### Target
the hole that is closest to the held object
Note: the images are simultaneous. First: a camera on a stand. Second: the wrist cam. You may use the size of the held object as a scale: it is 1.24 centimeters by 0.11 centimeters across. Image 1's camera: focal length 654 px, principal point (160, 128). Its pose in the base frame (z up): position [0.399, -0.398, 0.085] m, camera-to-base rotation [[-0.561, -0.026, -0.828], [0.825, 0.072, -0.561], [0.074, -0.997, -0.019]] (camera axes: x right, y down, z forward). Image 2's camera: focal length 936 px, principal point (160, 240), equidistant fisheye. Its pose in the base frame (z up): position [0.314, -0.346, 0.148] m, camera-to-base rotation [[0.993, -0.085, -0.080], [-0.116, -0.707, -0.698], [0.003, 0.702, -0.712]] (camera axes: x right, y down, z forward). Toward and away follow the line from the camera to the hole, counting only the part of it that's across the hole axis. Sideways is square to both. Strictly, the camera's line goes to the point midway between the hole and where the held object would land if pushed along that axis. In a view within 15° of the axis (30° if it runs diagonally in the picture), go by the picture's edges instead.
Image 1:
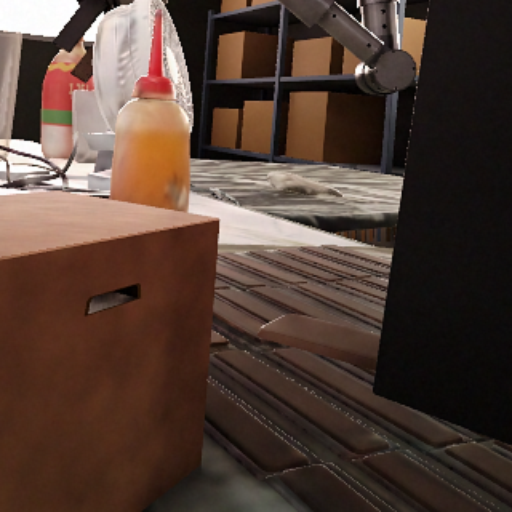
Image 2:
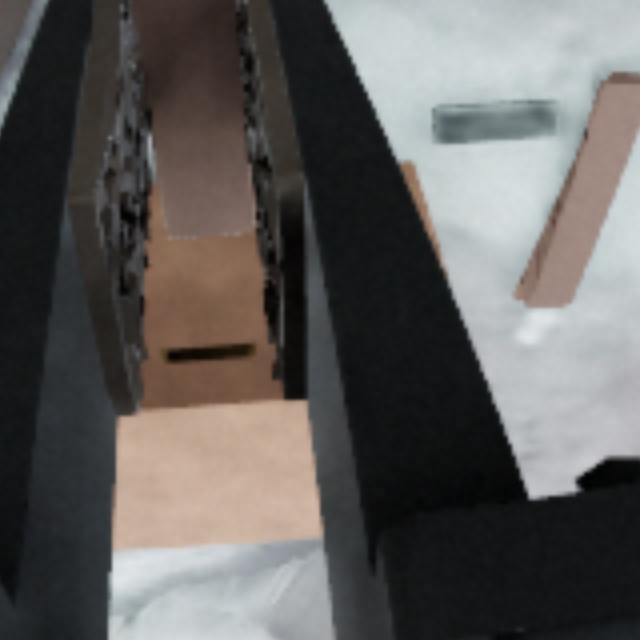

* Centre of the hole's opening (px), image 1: (114, 298)
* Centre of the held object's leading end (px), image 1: (271, 322)
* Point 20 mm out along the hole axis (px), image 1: (215, 326)
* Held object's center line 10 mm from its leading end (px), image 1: (338, 340)
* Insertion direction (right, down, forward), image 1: [-0.82, -0.07, 0.56]
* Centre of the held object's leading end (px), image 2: (210, 236)
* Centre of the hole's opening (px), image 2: (209, 353)
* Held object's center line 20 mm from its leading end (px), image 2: (198, 121)
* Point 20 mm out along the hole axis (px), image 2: (198, 270)
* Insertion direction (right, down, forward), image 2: [0.12, 0.71, 0.70]
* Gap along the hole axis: 30 mm
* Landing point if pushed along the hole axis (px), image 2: (225, 370)
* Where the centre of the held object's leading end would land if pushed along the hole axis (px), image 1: (107, 279)

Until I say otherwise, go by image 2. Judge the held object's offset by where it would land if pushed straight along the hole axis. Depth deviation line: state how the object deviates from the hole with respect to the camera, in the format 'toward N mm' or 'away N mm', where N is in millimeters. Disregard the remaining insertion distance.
toward 4 mm

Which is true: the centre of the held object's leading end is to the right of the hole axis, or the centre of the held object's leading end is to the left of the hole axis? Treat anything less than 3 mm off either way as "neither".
neither

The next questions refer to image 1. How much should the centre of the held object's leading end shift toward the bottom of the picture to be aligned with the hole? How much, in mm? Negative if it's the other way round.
3

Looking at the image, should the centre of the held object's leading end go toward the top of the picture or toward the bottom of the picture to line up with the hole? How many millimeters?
3 mm down
